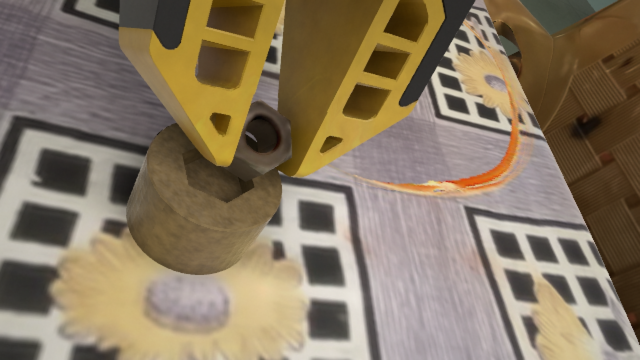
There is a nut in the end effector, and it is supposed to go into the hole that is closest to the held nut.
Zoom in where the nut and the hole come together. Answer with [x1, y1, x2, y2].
[150, 40, 340, 230]
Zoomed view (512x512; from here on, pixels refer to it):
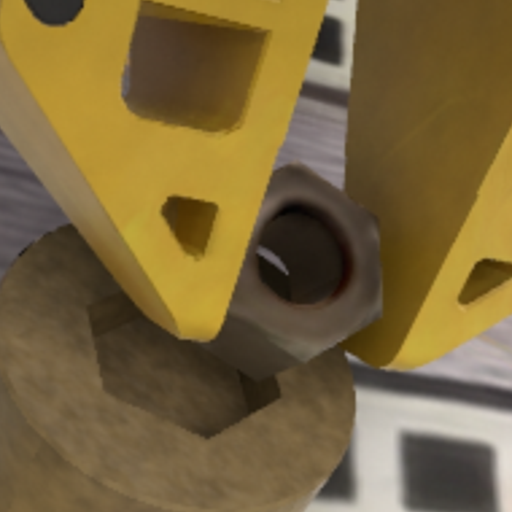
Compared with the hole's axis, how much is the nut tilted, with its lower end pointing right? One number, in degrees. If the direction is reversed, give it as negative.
-14
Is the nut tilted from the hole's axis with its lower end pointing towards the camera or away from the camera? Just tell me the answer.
Away
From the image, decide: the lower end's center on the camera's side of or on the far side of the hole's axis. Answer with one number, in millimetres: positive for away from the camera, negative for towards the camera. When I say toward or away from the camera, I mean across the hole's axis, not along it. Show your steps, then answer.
Lower end at (251, 286), hole at (185, 352)
Gap along the axis ≈ 5.1 mm
Pushed straight in, it lands at (234, 316)
Its miss has a component of 54.8 px away from the camera
Scale that way ≈ 6.6 px/mm
Offset = 54.8 / 6.6 = 8.3 mm
Answer: 8.3
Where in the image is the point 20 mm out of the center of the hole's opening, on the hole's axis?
(255, 225)
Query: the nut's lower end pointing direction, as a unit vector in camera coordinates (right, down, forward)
[-0.53, 0.17, 0.83]
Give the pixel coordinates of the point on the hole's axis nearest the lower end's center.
(202, 322)
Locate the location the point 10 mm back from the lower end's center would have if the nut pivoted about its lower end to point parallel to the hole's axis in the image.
(286, 224)
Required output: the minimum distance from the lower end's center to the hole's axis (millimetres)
8.7 mm
